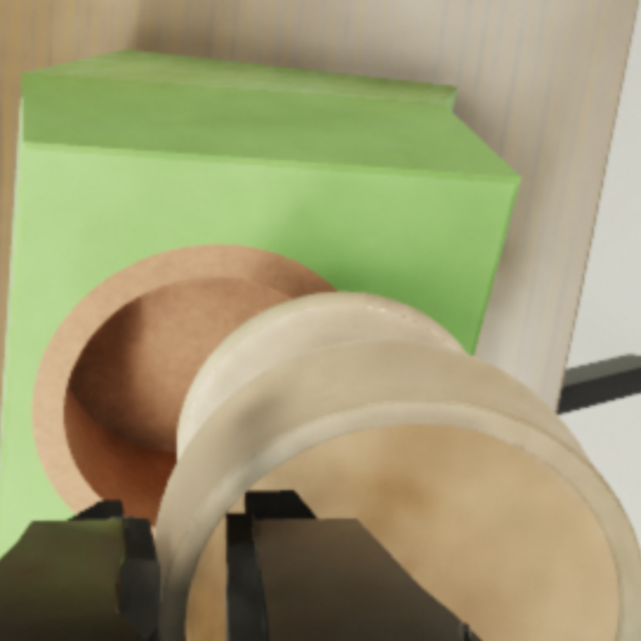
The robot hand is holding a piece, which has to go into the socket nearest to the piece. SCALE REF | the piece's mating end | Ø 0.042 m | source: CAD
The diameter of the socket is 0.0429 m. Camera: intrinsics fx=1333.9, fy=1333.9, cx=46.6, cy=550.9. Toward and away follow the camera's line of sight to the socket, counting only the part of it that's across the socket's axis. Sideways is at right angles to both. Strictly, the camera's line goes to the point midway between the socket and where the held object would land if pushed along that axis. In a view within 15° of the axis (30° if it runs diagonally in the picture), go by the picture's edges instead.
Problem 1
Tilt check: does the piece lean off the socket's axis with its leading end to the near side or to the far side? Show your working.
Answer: Leading end at [331, 443]
20 mm back along its center line: [350, 496]
If it were straight, that would be at [363, 519]
The difference has a component of 24.4 px to the near side
At about 6.81 px/mm, that's 24.4 / 6.81 = 3.6 mm
Its tail end leans asin(3.6 / 20) = 10° that way, so its leading end points to the far side
Final answer: Far side

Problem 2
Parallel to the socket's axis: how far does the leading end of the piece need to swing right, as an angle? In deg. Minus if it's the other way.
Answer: -2
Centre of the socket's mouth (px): [205, 412]
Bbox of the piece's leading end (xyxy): [176, 290, 489, 583]
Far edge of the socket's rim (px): [246, 524]
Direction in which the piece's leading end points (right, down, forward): [0.08, -0.40, 0.91]
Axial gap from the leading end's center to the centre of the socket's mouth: 21.0 mm
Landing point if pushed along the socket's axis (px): [303, 378]
